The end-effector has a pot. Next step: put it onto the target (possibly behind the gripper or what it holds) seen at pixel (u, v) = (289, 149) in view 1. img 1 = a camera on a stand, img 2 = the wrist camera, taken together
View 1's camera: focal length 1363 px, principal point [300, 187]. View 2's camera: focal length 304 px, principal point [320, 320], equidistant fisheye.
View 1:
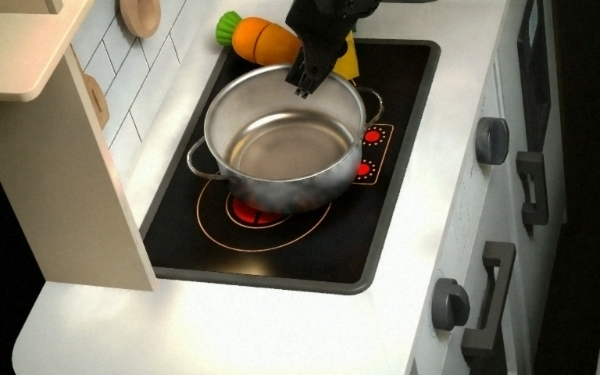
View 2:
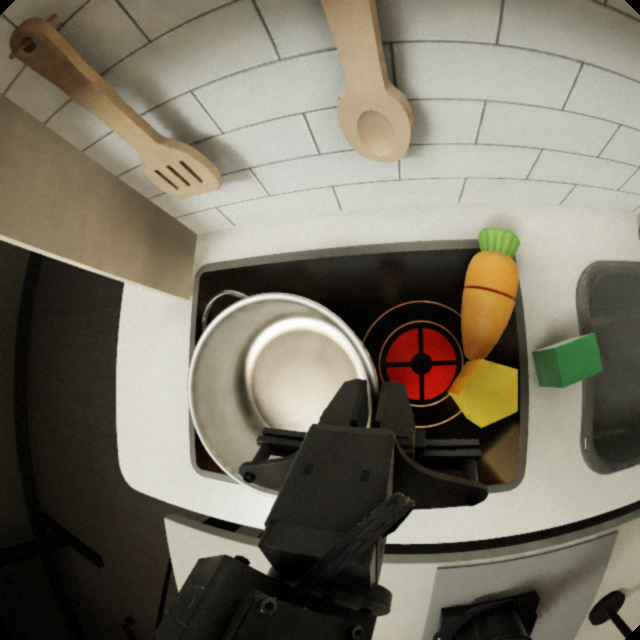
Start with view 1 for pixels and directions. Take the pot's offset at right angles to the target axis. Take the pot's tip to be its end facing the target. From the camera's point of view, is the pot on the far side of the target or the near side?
The near side
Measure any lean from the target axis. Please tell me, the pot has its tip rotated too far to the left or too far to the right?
Too far to the left.
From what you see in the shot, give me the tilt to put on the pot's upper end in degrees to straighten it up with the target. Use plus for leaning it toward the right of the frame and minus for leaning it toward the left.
-4°
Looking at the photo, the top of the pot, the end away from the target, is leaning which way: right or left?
right
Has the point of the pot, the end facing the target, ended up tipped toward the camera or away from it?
Away from it
